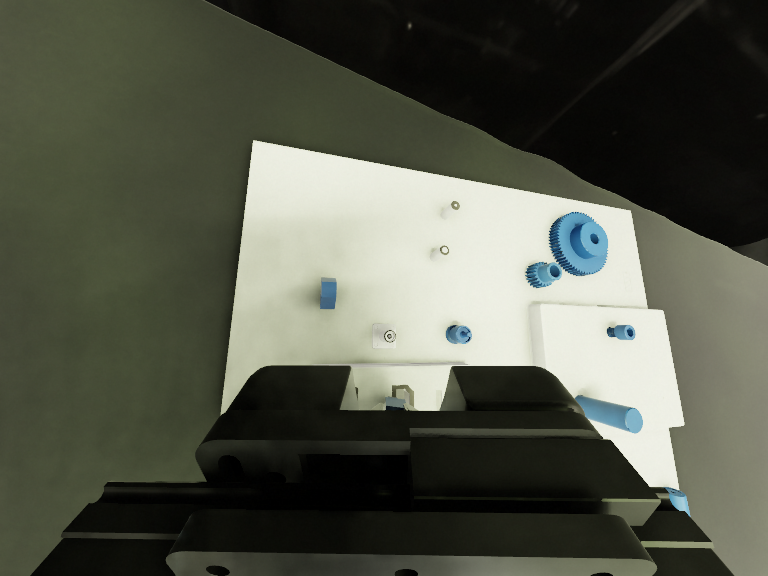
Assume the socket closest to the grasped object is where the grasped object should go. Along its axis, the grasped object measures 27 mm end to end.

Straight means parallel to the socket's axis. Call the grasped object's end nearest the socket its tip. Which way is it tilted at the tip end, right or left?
right
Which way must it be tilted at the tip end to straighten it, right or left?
left
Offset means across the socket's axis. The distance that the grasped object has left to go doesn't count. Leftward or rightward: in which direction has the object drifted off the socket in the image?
Leftward
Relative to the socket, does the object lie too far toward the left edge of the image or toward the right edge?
It lies too far toward the left edge.
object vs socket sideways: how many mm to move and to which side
8.9 mm, right
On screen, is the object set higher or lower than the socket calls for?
lower
